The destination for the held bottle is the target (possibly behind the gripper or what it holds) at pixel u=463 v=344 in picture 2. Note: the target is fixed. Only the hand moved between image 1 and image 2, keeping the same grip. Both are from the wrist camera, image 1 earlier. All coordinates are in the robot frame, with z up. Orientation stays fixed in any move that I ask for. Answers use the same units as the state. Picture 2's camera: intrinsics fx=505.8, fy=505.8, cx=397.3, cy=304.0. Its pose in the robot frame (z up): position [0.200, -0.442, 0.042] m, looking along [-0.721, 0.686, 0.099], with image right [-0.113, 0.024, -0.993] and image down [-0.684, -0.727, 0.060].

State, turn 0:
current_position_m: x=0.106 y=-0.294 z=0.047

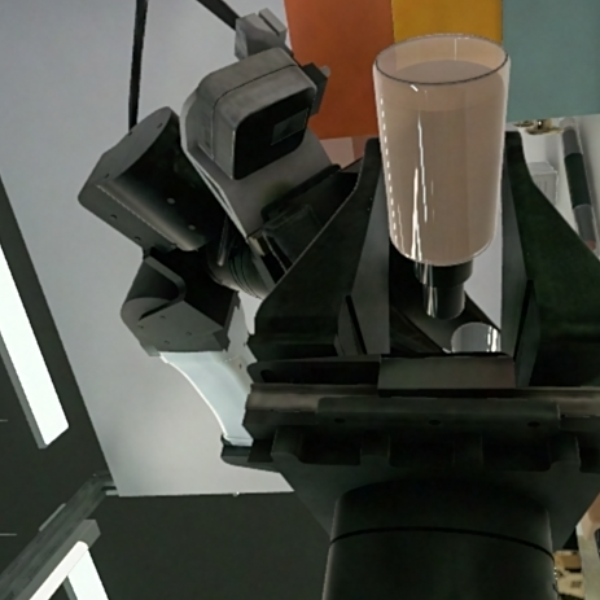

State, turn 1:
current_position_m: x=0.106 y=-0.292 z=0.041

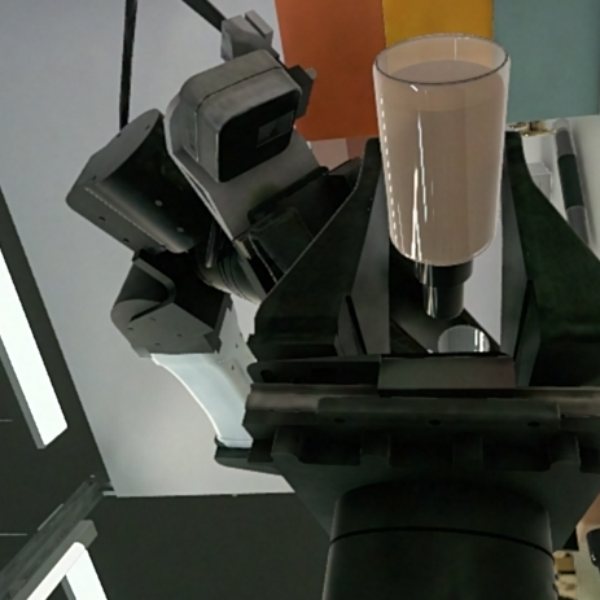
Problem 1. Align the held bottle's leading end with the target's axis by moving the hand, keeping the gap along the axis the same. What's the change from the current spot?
x=0.000 y=0.000 z=-0.009
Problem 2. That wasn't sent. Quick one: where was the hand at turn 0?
x=0.106 y=-0.294 z=0.047
